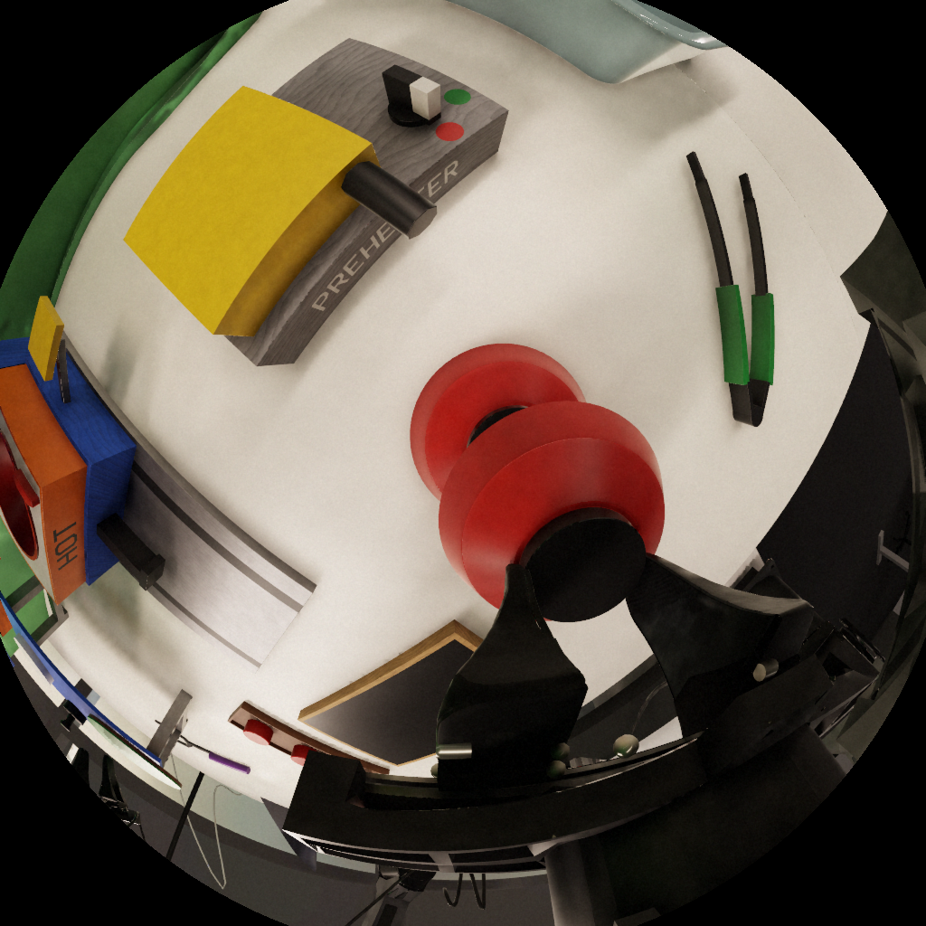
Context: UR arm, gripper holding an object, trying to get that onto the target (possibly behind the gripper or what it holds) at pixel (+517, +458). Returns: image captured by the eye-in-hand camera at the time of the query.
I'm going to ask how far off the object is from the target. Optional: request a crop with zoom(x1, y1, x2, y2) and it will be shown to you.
zoom(370, 270, 740, 640)
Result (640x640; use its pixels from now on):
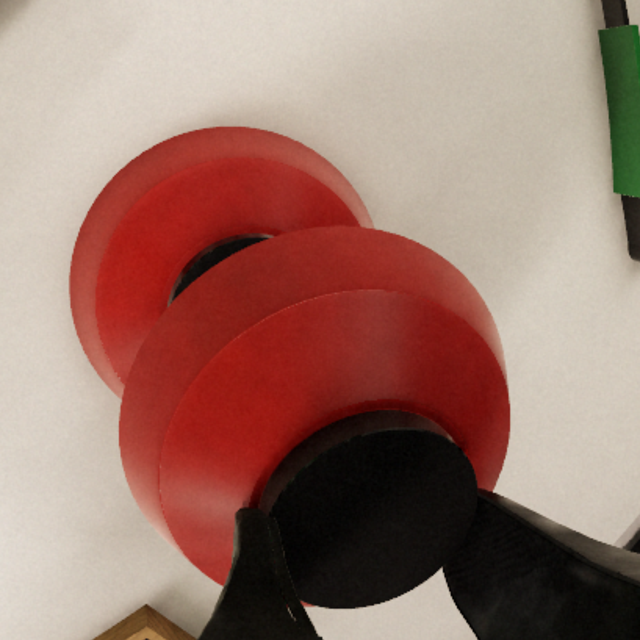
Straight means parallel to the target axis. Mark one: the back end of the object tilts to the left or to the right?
left
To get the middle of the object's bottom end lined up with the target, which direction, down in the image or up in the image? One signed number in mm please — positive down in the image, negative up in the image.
-24.2
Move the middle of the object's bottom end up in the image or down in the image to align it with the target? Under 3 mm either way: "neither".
up
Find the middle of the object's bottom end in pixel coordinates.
[327, 433]
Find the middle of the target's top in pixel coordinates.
[255, 324]
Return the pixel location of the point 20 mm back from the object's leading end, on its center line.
[349, 475]
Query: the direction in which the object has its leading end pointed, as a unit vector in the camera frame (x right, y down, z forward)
[-0.01, -0.33, 0.94]
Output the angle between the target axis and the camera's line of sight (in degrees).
20 degrees
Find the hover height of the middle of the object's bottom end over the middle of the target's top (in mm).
16.3 mm
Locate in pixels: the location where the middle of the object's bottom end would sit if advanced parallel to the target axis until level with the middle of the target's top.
[310, 407]
